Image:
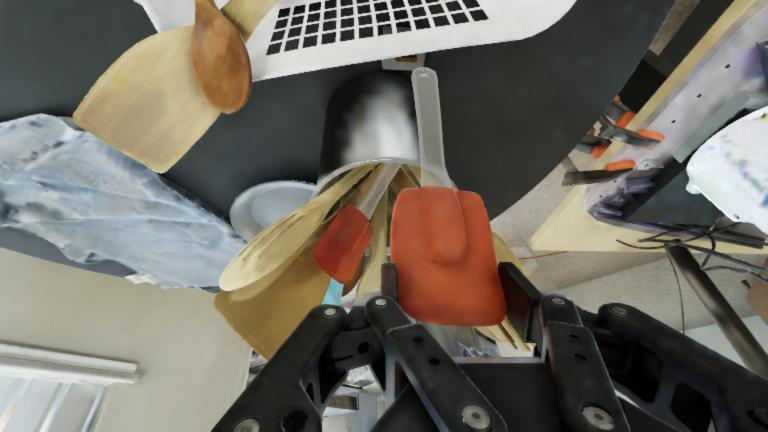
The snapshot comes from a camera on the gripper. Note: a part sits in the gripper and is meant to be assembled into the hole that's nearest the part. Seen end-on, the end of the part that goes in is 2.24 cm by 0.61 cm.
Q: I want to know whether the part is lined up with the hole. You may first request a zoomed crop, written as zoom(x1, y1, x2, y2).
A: zoom(380, 30, 480, 130)
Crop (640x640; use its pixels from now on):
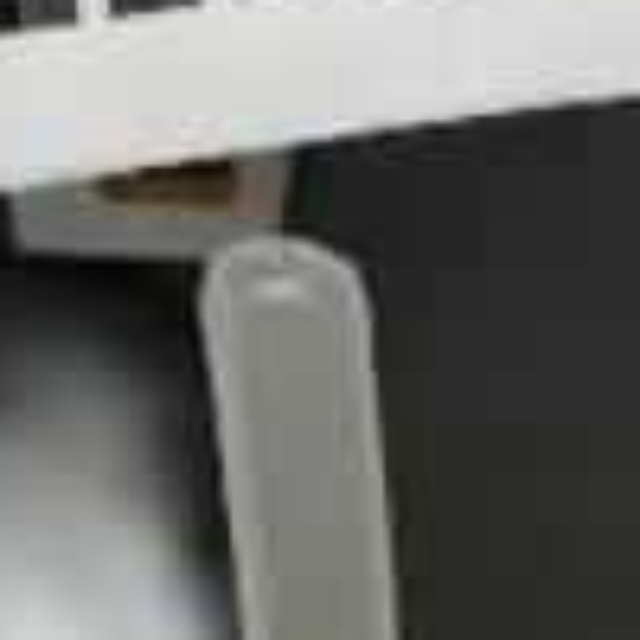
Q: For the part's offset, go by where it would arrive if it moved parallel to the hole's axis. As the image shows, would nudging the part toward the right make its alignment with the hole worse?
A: Yes
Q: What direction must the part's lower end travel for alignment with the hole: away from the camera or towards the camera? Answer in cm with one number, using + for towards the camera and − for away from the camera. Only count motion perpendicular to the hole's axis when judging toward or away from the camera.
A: 0.49
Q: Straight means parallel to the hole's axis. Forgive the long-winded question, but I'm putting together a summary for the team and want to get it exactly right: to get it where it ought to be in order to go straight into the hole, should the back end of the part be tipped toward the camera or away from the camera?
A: Away
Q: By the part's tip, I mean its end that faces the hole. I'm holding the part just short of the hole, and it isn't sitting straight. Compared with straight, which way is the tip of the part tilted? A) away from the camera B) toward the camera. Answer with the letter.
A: A
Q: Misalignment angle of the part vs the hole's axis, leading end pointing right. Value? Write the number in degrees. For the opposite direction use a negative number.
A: 4
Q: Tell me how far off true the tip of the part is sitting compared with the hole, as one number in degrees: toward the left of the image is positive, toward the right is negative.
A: -4°
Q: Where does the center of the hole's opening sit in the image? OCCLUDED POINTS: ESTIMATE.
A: (168, 182)
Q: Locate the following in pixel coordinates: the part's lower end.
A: (275, 250)
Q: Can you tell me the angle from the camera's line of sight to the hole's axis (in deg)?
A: 26°
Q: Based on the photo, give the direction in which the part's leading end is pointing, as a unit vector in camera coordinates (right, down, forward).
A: [0.02, -0.76, 0.64]
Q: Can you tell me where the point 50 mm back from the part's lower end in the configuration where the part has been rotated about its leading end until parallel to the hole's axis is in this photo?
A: (329, 430)
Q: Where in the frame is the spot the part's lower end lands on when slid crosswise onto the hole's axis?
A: (184, 250)
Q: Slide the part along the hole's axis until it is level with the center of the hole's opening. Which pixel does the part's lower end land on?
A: (255, 182)
